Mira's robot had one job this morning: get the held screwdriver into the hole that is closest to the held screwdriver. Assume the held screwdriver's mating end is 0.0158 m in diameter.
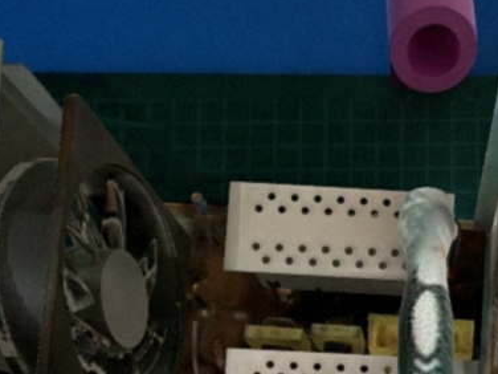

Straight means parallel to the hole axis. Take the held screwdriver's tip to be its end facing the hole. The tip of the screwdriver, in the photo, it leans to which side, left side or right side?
right
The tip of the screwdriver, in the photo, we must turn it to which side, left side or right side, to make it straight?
left
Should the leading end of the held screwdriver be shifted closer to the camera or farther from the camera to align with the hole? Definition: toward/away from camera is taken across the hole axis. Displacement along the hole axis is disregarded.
Farther
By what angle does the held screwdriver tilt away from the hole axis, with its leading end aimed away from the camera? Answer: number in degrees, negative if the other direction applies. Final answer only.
-3
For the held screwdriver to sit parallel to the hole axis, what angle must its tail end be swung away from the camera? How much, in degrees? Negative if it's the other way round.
-3
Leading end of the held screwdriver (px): (426, 204)
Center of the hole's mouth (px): (433, 52)
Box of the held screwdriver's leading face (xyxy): [399, 185, 453, 222]
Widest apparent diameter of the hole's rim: 55 px
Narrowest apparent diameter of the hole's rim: 52 px
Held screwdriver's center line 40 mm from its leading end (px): (425, 334)
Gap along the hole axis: 57 mm
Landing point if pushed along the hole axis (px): (416, 52)
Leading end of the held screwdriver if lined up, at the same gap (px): (445, 204)
